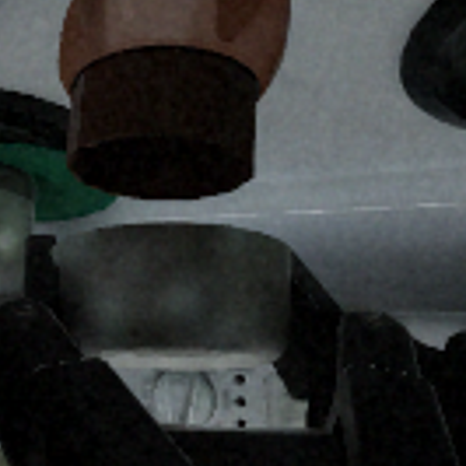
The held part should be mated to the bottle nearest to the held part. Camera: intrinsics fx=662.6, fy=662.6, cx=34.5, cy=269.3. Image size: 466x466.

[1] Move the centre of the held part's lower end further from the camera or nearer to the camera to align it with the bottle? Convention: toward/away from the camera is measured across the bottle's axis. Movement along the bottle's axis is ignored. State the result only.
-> further
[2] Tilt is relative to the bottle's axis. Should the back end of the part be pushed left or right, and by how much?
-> Left, 3.5°
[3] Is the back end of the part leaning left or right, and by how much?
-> Right, 3.5°
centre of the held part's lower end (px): (166, 256)
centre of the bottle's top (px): (158, 171)
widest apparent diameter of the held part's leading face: 241 px
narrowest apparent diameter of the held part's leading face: 61 px
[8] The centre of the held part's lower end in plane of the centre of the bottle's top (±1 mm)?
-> no
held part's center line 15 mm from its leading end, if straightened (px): (162, 320)
